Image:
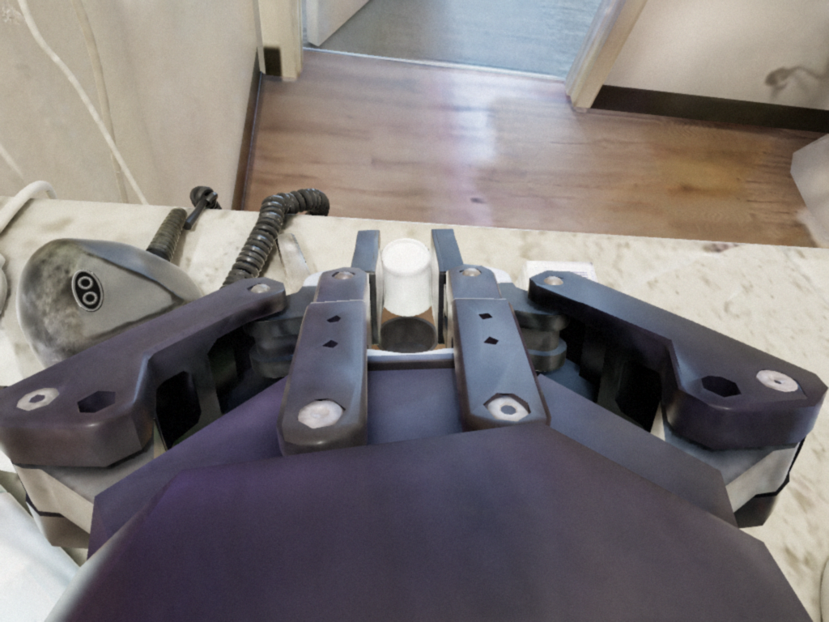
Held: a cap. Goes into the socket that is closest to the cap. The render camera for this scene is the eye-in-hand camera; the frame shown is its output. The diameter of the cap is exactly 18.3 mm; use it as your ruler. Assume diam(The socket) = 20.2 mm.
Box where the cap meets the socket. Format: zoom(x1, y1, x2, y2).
zoom(350, 180, 540, 370)
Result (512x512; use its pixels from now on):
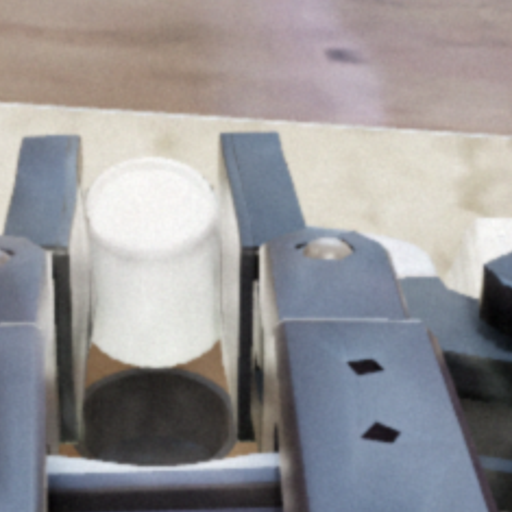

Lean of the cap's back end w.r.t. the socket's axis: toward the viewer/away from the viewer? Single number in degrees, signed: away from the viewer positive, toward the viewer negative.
-15.0

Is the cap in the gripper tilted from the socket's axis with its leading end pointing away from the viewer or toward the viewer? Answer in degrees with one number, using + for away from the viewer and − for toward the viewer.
+15.0

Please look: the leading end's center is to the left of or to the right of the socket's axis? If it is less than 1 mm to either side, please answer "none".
none

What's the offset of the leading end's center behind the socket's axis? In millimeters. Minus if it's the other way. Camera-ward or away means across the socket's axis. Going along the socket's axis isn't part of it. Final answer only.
+0.2

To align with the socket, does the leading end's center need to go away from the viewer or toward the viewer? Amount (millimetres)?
toward, 0.2 mm

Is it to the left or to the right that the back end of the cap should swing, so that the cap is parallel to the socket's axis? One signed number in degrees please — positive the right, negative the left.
+0.2

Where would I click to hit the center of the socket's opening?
(154,421)

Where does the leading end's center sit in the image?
(154,310)

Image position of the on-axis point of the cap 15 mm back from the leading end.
(152,230)

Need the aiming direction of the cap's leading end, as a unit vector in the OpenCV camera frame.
[0.01, 0.58, 0.81]

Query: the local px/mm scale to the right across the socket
7.7

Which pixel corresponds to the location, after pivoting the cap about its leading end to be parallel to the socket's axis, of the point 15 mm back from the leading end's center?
(152,207)

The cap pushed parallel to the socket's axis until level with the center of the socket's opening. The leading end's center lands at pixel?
(156,420)

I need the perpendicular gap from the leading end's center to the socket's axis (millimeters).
0.4 mm
